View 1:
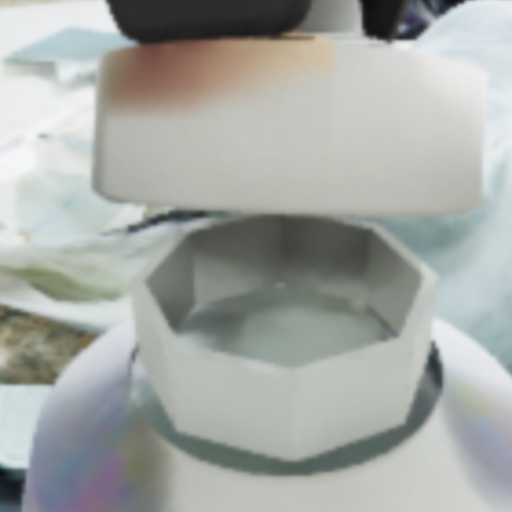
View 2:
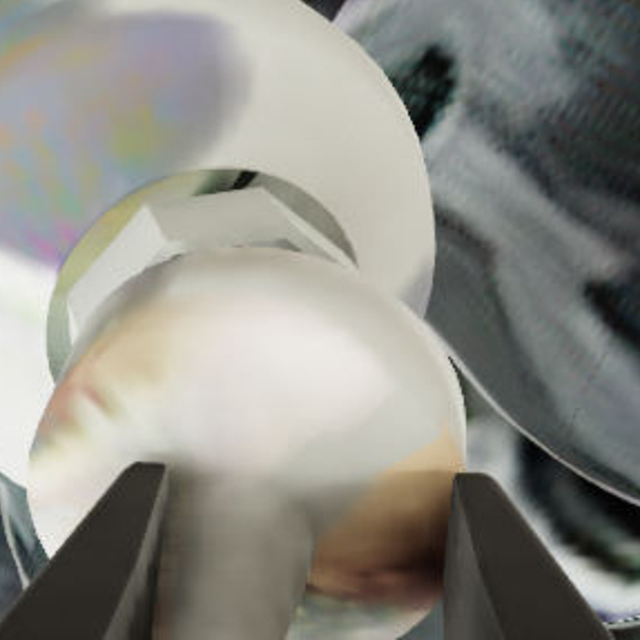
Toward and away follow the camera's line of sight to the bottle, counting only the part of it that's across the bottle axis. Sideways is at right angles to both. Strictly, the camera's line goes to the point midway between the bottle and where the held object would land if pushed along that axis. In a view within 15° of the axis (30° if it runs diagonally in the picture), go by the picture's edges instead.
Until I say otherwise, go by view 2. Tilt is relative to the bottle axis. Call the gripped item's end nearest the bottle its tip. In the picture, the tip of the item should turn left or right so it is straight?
left
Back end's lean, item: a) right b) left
b
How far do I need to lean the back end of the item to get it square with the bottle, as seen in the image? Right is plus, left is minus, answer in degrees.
25°
